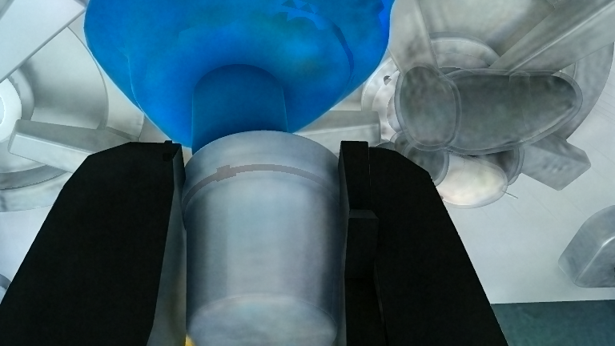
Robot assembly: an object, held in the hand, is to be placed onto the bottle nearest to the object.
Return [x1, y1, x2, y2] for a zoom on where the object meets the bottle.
[140, 16, 470, 346]
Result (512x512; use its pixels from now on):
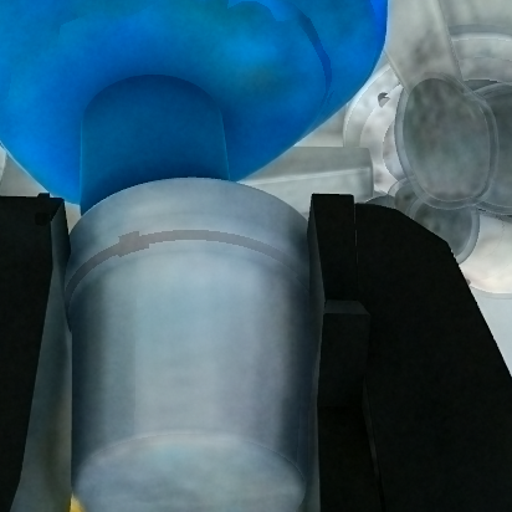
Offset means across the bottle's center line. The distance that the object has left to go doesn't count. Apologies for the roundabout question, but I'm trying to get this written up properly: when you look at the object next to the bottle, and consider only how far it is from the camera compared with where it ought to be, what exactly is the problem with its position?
It's too close to the camera
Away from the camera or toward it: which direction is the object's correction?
Away from the camera.
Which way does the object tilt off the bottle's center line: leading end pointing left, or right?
Right
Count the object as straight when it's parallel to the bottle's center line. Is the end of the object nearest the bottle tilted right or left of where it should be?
right
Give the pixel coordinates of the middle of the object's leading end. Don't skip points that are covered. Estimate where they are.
[195, 265]
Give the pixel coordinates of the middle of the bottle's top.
[156, 212]
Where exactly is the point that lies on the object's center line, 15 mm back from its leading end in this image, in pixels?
[192, 400]
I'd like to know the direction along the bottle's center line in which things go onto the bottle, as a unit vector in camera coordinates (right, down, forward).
[-0.10, -0.76, 0.64]
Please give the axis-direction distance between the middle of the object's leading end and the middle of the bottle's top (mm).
8
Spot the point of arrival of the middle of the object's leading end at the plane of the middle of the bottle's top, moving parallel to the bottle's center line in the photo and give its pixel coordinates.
[190, 199]
